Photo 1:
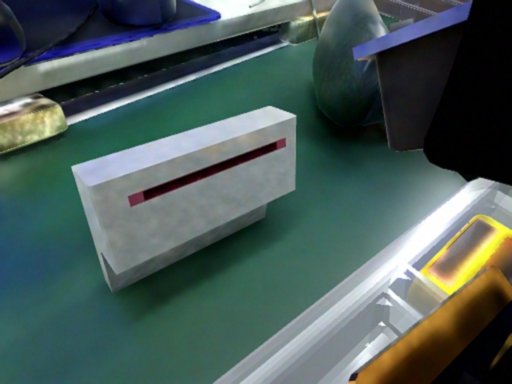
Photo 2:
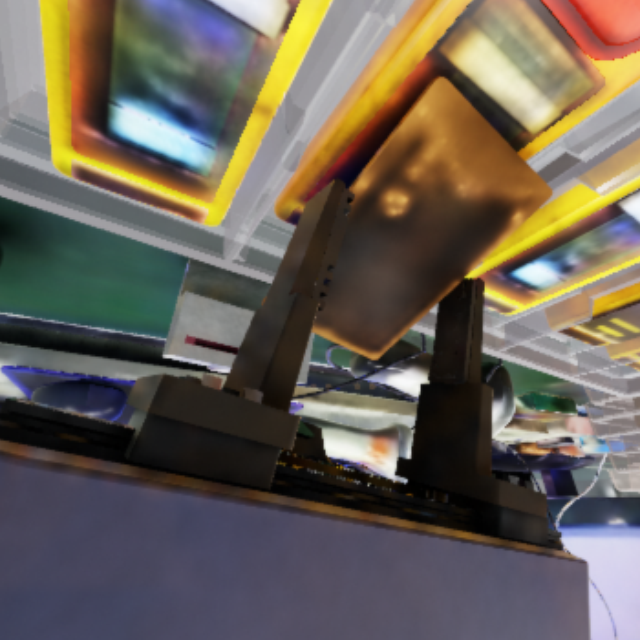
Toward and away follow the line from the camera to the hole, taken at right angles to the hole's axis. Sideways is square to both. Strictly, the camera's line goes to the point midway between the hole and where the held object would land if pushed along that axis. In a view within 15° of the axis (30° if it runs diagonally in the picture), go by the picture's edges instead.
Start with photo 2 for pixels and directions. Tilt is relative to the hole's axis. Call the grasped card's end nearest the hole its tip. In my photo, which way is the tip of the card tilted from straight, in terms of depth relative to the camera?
Toward the camera

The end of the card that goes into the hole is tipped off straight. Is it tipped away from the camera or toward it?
toward

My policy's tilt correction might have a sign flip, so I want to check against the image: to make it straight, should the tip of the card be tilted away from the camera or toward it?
The tip should be tilted away from the camera.

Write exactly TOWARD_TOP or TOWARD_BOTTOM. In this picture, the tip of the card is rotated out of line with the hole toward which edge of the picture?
TOWARD_BOTTOM

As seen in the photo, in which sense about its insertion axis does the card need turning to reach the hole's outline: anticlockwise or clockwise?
anticlockwise
